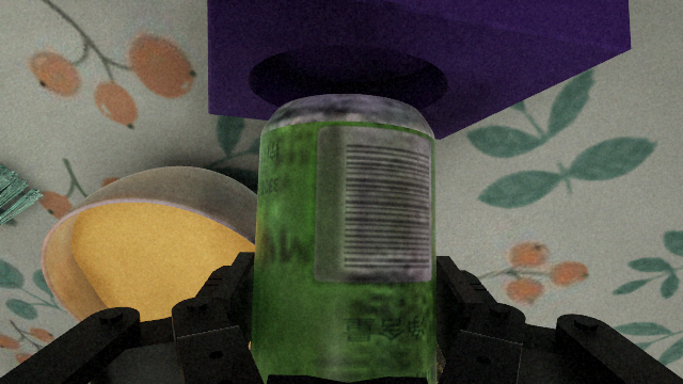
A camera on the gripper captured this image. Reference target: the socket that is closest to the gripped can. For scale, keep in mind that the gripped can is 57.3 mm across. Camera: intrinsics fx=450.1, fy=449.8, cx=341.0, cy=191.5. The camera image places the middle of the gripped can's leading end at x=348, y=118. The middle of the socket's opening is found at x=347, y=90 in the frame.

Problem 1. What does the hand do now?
Move the gripped can 15.1 mm nearer to the camera. Then push it straight in.
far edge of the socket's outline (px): x=346, y=118
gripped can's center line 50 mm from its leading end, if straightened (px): x=343, y=269
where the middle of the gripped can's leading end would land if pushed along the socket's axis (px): x=348, y=106
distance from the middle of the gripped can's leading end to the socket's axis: 15.1 mm
